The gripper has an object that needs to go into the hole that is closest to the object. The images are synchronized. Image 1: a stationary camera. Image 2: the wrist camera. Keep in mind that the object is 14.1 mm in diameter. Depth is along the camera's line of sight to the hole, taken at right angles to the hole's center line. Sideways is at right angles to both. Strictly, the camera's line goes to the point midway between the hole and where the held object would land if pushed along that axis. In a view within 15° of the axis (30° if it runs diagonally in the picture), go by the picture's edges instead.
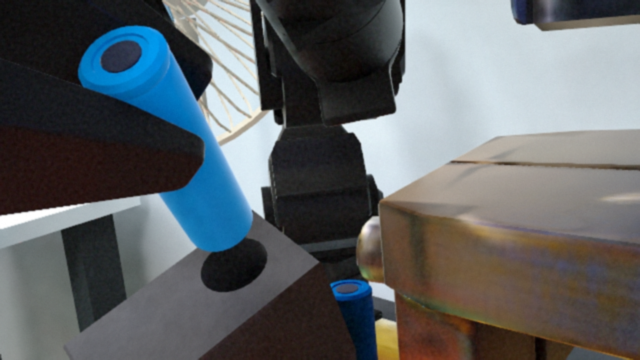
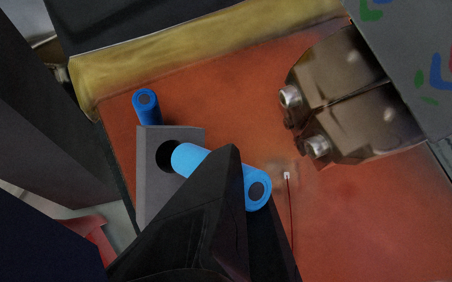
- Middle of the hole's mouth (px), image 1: [233, 264]
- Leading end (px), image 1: [221, 224]
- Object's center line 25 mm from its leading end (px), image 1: [179, 153]
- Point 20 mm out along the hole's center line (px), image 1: [200, 200]
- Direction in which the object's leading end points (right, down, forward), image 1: [0.19, 0.56, 0.81]
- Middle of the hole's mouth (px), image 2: [172, 156]
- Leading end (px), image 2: [184, 158]
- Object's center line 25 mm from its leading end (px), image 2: [215, 172]
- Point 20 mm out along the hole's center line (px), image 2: [182, 162]
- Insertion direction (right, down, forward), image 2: [-0.36, -0.08, 0.93]
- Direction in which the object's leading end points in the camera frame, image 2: [-0.56, -0.18, 0.81]
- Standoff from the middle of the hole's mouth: 14 mm
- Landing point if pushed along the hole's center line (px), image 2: [177, 154]
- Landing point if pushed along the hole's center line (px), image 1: [242, 266]
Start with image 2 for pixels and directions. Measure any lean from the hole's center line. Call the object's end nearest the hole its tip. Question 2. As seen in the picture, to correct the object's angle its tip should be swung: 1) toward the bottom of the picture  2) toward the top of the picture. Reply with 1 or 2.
1
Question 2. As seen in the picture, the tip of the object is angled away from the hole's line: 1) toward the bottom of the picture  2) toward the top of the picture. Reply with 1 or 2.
2
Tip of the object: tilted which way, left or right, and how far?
13.5° to the left
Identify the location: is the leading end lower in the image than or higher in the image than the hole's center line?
Higher
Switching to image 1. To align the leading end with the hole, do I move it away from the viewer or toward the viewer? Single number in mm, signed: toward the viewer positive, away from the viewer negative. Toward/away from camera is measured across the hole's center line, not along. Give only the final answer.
-2
